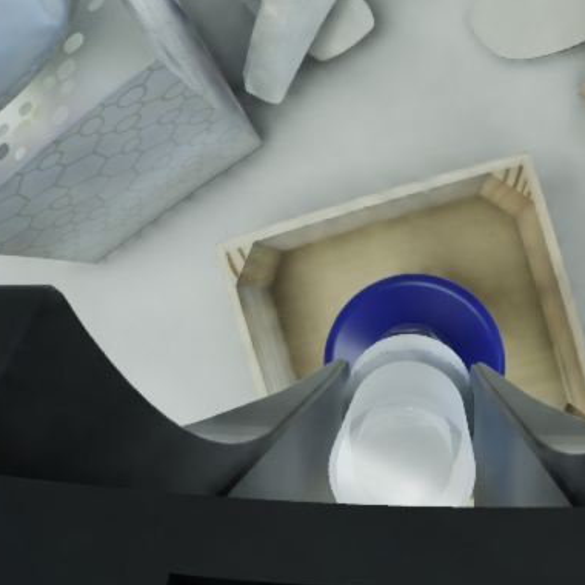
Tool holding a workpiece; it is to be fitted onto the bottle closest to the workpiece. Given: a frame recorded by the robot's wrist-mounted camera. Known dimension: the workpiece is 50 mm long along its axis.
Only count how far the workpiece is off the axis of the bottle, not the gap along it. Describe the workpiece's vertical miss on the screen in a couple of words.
Too far down

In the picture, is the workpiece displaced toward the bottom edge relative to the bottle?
Yes

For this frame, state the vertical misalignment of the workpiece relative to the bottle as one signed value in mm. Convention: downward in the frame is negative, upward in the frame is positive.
-3 mm

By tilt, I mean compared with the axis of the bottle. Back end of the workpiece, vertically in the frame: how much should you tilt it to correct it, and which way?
5°, up
